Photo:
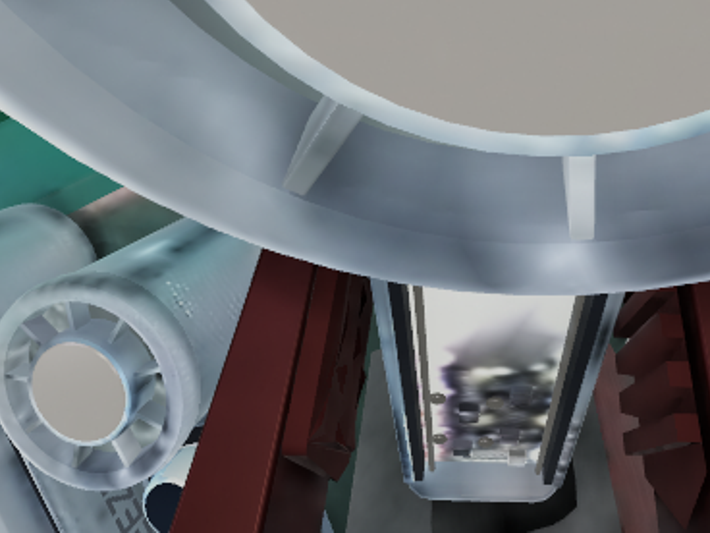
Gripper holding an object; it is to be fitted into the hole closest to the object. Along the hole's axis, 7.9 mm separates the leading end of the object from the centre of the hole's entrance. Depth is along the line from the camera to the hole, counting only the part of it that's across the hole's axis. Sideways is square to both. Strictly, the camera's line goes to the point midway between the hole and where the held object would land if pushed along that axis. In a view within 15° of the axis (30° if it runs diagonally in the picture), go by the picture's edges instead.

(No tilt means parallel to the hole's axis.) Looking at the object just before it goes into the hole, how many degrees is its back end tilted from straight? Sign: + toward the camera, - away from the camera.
+23°

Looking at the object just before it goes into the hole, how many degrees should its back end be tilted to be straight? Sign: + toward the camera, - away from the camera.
-23°

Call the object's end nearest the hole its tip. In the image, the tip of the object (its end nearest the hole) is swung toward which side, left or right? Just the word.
left

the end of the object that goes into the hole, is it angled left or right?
left

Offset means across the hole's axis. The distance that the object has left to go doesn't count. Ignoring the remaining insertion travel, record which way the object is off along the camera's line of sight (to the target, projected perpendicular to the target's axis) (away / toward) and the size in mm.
Away, 2.1 mm

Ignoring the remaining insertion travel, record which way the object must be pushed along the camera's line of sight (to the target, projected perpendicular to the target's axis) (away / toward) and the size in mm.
Toward, 2.1 mm

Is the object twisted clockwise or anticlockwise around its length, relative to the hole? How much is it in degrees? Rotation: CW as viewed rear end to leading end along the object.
5° clockwise

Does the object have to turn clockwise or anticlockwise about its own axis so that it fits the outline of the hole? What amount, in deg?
5° anticlockwise

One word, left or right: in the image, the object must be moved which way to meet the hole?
left

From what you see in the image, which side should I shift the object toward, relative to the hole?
The left

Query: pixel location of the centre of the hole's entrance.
x=498, y=442

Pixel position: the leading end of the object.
x=484, y=407

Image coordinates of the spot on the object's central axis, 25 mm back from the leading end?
x=488, y=349

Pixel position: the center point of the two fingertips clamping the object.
x=501, y=89

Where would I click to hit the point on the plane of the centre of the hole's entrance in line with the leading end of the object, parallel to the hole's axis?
x=500, y=426
